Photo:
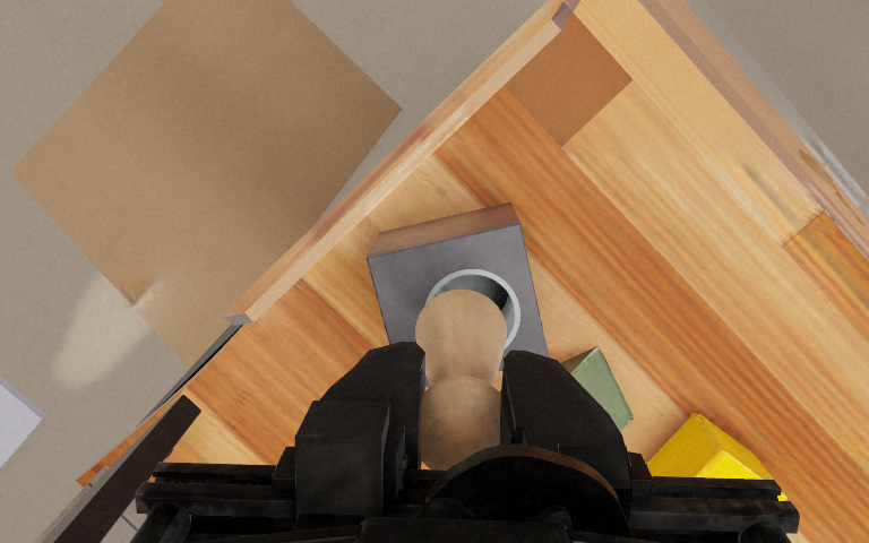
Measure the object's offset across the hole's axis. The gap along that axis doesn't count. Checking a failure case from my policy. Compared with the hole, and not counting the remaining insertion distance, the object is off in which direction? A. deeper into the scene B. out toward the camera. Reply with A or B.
B
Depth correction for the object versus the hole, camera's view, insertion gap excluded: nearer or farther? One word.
farther
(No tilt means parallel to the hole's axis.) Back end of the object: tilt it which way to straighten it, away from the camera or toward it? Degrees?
Toward the camera, 3°
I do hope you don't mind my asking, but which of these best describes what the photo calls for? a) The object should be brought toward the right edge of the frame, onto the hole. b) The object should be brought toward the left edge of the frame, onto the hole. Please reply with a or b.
a
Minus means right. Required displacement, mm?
-3.2 mm
